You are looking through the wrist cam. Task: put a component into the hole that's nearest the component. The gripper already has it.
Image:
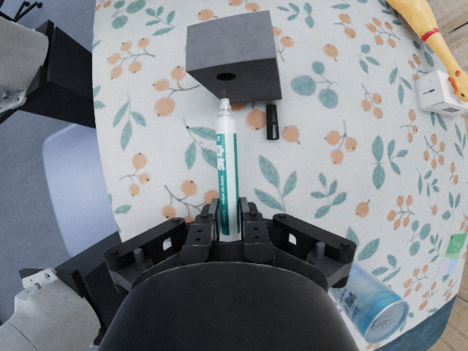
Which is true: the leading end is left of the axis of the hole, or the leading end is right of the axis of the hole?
Left
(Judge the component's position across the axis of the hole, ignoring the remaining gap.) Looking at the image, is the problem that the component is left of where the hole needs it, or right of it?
It's left of it.
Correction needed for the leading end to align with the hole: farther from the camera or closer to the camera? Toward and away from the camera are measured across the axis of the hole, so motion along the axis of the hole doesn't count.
Farther
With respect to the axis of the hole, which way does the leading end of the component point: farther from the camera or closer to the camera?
Closer
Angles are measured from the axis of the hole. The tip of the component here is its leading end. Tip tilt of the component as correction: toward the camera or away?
As correction, the tip should be tilted 5° away from the camera.
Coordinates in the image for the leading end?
(224, 89)
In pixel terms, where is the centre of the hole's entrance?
(226, 77)
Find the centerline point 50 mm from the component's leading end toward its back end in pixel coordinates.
(226, 150)
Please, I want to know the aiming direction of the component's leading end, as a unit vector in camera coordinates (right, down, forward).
[-0.04, -0.99, -0.13]
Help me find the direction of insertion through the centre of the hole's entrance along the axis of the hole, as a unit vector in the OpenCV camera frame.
[-0.04, -1.00, -0.05]
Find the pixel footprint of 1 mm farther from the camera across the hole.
0.4
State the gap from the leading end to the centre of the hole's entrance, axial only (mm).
16.2 mm
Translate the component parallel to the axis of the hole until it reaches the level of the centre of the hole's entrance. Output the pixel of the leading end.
(223, 71)
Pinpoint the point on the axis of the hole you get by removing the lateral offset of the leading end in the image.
(226, 93)
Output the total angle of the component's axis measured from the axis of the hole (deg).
5°
